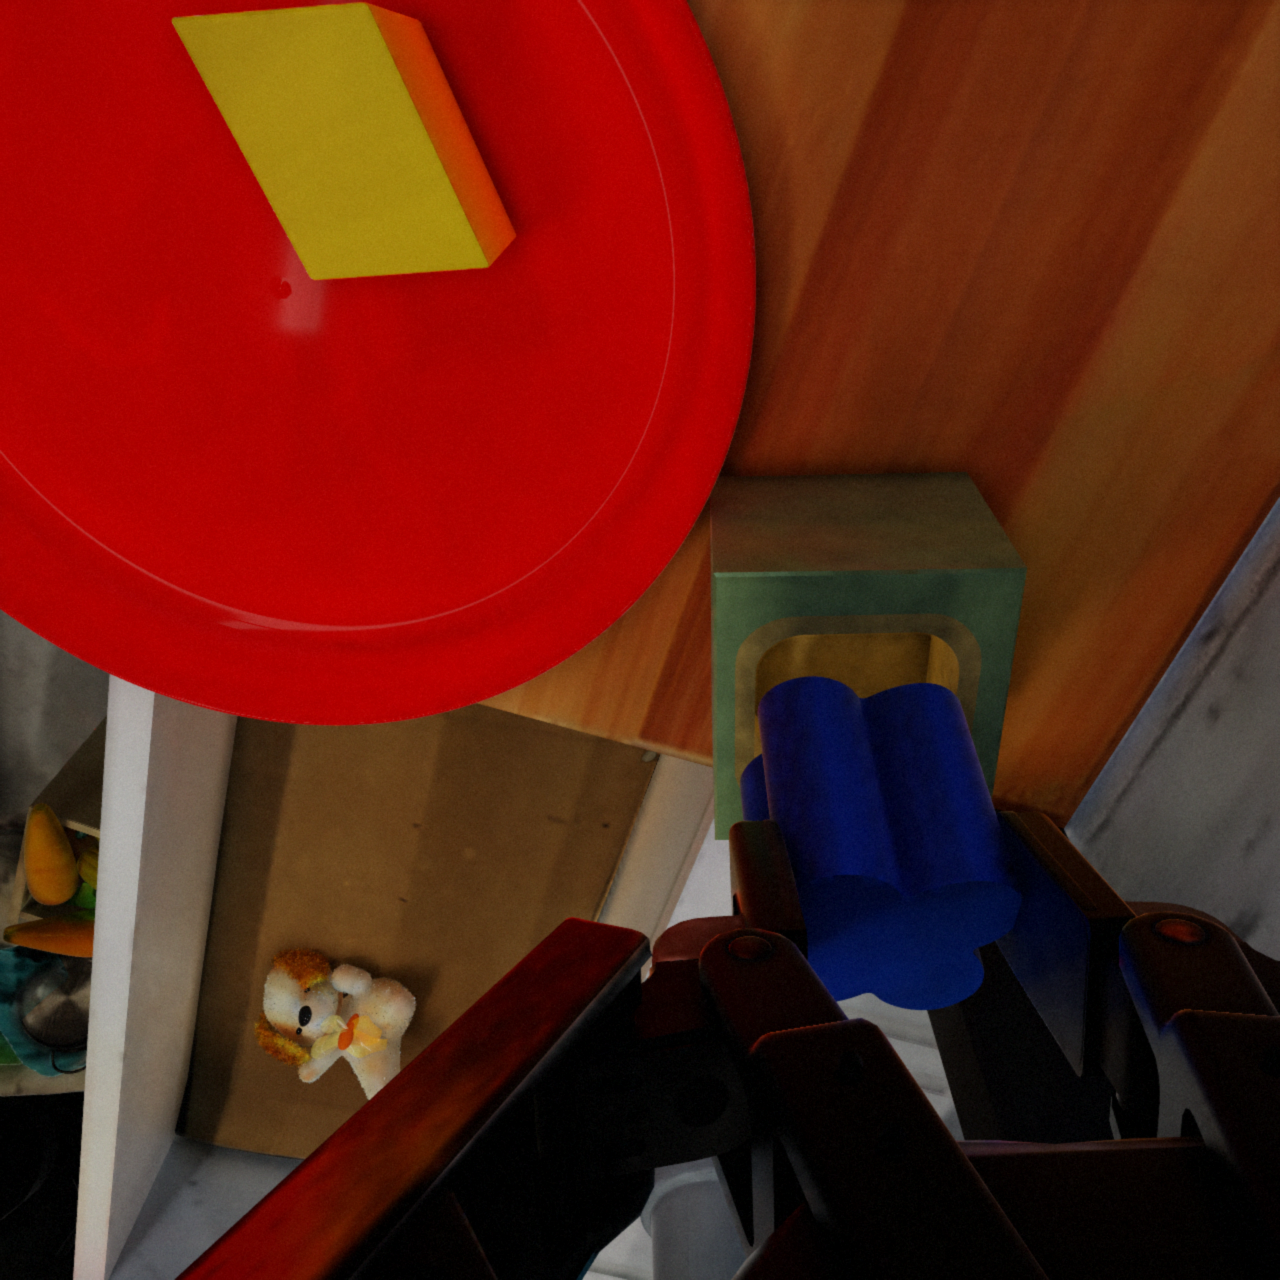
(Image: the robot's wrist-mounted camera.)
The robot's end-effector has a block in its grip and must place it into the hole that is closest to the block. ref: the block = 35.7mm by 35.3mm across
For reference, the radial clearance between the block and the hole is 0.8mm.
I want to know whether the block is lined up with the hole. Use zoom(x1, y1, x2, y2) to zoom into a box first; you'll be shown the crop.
zoom(600, 500, 1140, 1040)
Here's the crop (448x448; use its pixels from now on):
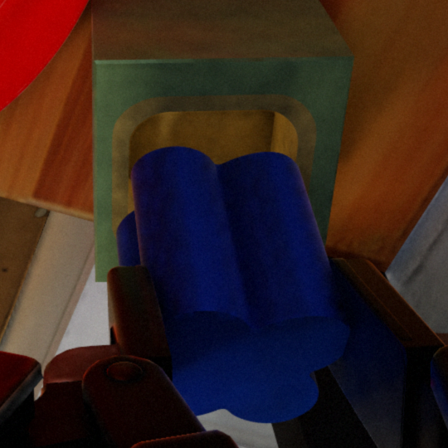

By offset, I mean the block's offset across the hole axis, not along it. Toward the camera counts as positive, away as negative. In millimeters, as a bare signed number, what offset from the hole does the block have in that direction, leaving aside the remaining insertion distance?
2.5

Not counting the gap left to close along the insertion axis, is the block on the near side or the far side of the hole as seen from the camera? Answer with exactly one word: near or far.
near

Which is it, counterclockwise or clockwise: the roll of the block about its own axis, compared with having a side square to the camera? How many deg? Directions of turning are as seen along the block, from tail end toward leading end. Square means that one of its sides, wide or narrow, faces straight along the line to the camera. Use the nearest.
clockwise, 20°

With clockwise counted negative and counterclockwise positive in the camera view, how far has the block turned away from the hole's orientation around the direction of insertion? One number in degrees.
-8°

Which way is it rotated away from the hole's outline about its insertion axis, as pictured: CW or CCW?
CW

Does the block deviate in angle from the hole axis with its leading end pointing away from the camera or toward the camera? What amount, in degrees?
toward, 13°

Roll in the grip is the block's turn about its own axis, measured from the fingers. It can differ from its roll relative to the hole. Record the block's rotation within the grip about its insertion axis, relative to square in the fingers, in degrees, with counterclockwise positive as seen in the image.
-9°
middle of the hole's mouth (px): [210, 182]
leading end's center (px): [205, 207]
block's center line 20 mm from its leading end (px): [220, 283]
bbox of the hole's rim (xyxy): [127, 109, 302, 248]
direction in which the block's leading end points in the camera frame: [0.00, -0.67, 0.74]
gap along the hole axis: 12.4 mm
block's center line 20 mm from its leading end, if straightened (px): [217, 267]
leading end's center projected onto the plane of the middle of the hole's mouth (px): [198, 175]
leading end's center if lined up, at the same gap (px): [218, 214]
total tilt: 13°
